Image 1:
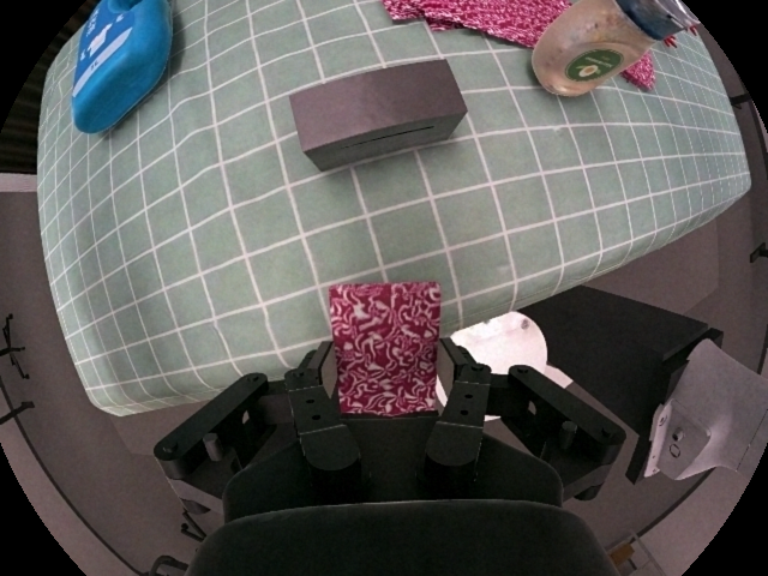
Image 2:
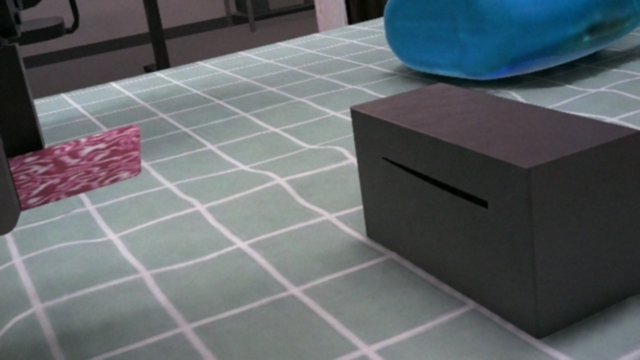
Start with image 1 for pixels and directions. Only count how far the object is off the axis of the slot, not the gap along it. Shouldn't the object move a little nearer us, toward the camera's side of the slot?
No
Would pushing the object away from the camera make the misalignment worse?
No
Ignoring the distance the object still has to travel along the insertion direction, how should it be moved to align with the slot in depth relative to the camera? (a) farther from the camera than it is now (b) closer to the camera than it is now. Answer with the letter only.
a
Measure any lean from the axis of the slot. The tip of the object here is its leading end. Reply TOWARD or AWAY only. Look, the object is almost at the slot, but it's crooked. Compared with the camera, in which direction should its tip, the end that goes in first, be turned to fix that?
AWAY
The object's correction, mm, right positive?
23 mm
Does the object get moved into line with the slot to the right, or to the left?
right
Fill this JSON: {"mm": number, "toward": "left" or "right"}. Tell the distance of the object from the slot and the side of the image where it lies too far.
{"mm": 23, "toward": "left"}
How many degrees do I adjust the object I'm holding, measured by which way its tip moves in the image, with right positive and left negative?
-14°
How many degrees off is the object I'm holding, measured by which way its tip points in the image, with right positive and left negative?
14°
